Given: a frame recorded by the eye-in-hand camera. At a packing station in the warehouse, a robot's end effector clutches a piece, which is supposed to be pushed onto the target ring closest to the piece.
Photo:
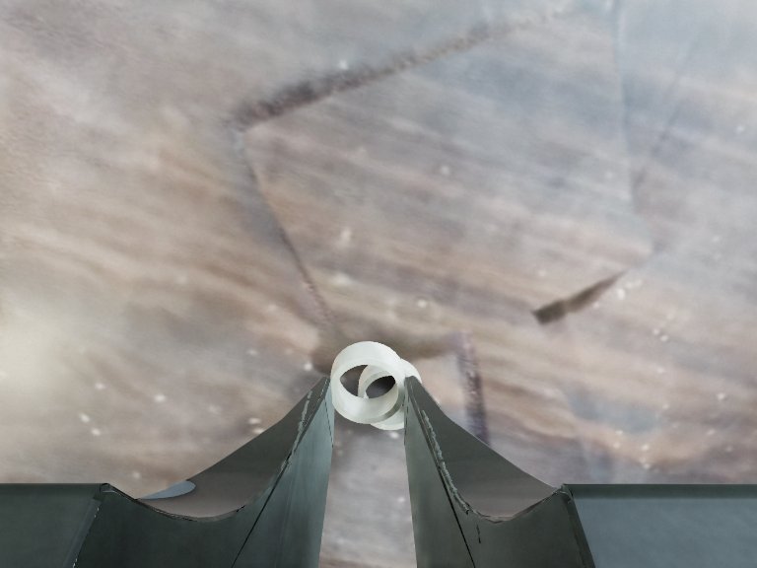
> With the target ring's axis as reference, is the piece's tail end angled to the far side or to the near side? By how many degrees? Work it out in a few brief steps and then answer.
If it were straight, the piece would be seen about 25° from end-on
It's seen about 31° from end-on
Its tail end leans 31 - 25 = 6° to the far side, so its leading end points to the near side
Answer: far side, 6°

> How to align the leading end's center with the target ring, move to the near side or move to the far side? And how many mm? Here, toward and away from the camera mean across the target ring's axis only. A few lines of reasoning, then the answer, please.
Leading end at (368, 373), target ring at (390, 400)
Gap along the axis ≈ 9.6 mm
Pushed straight on, it lands at (368, 360)
Its miss has a component of 40.0 px to the near side
Scale that way ≈ 2.94 px/mm
Offset = 40.0 / 2.94 = 13.6 mm
Answer: far side, 13.6 mm

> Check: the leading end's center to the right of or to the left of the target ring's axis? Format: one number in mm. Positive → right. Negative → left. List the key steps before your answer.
Leading end at (368, 373), target ring at (390, 400)
Gap along the axis ≈ 9.6 mm
Pushed straight on, it lands at (368, 360)
Its miss has a component of 22.2 px left
Scale that way ≈ 3.2 px/mm
Offset = 22.2 / 3.2 = 6.9 mm
Answer: -6.9

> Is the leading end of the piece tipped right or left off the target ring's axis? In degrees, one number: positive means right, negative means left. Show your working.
Leading end at (368, 373)
10 mm back along its center line: (367, 392)
If it were straight, that would be at (366, 389)
The difference has a component of 0.1 px right
At about 3.67 px/mm, that's 0.1 / 3.67 = 0.0 mm
Its tail end leans asin(0.0 / 10) = 0° that way
Answer: 0
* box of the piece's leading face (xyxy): [331, 341, 404, 404]
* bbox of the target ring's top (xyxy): [357, 369, 423, 430]
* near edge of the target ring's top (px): (391, 369)
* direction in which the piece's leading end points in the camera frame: [0.01, -0.36, 0.93]
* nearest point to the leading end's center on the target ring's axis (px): (390, 416)
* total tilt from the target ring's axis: 6°
